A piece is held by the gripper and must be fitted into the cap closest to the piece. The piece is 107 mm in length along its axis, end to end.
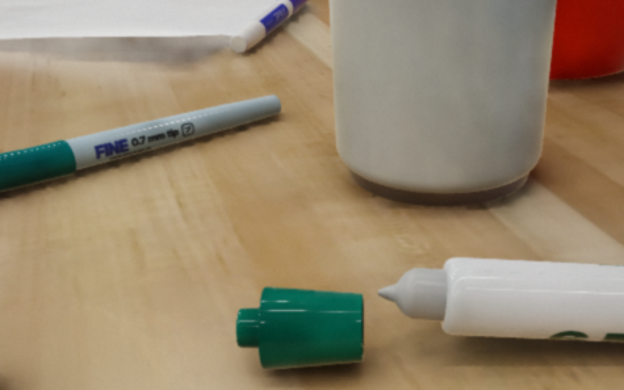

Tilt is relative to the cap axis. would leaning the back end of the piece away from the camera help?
no

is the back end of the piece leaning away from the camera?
yes

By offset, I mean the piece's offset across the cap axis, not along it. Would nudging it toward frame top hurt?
Yes

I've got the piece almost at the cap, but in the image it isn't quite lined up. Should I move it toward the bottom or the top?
bottom

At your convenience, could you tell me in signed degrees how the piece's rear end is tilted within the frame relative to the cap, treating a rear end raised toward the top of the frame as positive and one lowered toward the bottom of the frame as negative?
-2.8°

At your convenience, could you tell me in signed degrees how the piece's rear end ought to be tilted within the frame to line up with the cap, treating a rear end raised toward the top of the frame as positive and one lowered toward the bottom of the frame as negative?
+2.8°

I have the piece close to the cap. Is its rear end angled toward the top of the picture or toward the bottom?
Bottom
